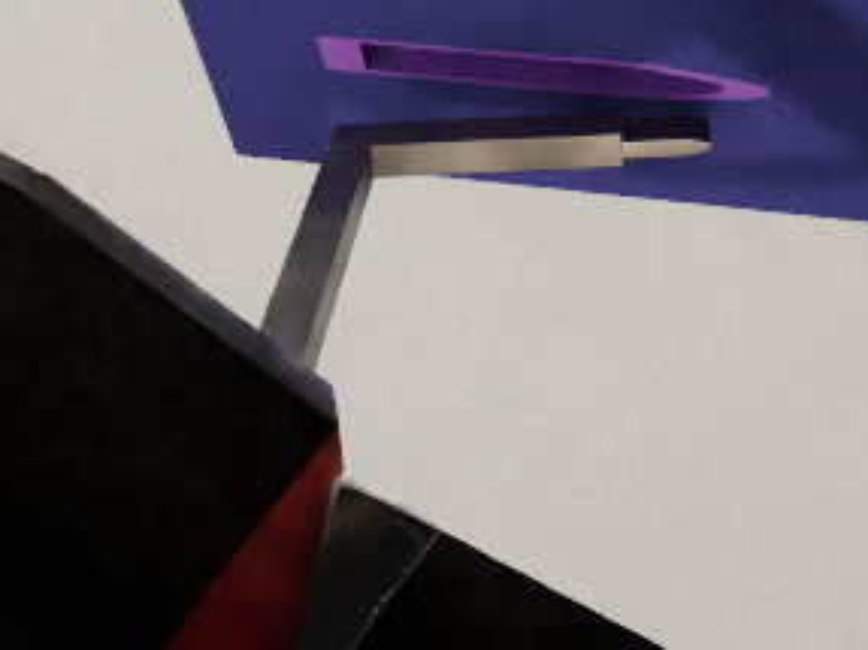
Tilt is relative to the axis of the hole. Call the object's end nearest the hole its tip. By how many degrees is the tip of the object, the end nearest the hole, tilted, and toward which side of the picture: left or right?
4° to the left
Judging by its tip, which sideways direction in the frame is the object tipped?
Left
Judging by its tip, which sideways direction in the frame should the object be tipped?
Right
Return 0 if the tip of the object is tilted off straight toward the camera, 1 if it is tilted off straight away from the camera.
1
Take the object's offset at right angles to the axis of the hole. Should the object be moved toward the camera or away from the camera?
toward the camera
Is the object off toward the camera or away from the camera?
away from the camera
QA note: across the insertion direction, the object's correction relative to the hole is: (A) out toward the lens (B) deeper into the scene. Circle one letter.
A
